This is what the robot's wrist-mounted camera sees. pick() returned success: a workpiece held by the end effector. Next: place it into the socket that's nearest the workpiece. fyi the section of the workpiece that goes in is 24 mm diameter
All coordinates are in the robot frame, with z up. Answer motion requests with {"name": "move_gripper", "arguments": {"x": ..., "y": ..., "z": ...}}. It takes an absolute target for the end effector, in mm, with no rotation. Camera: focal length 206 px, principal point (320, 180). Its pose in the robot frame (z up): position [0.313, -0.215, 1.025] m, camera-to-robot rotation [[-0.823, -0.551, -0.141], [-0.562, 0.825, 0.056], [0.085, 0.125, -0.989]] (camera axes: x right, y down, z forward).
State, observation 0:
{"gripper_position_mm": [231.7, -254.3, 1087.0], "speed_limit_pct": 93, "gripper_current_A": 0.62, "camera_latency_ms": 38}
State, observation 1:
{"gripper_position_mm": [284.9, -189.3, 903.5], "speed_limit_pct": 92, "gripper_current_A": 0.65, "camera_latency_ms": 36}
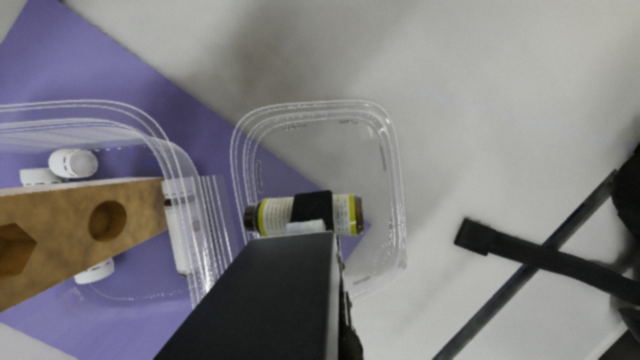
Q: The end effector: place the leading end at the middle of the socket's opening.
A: {"name": "move_gripper", "arguments": {"x": 354.8, "y": -142.5, "z": 903.5}}
